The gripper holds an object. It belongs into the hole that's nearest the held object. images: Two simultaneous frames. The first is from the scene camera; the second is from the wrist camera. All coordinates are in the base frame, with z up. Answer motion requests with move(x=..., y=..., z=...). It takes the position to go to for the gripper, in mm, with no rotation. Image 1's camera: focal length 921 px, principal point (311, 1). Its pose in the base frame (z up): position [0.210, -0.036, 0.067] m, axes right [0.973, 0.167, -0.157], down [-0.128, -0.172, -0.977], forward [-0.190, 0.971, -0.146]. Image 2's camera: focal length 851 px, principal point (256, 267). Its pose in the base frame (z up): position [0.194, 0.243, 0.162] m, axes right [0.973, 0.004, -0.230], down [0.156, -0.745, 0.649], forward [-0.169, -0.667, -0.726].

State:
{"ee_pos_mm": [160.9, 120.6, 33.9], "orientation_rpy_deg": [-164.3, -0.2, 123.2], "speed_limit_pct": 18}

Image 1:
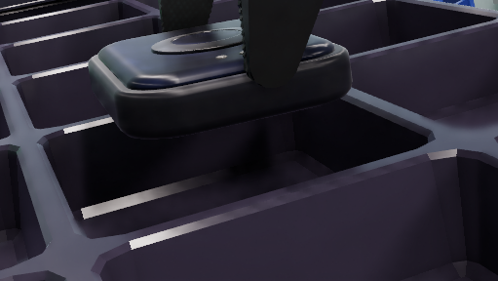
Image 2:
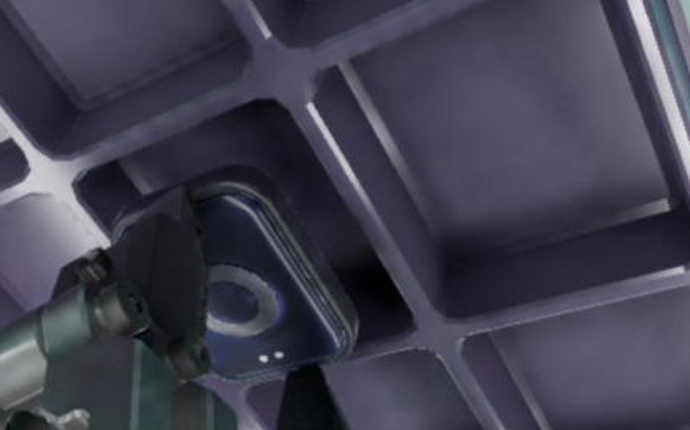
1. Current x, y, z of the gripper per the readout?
[160.9, 120.6, 33.9]
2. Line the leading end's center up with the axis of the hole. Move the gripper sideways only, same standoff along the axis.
move(x=160.3, y=118.0, z=33.9)
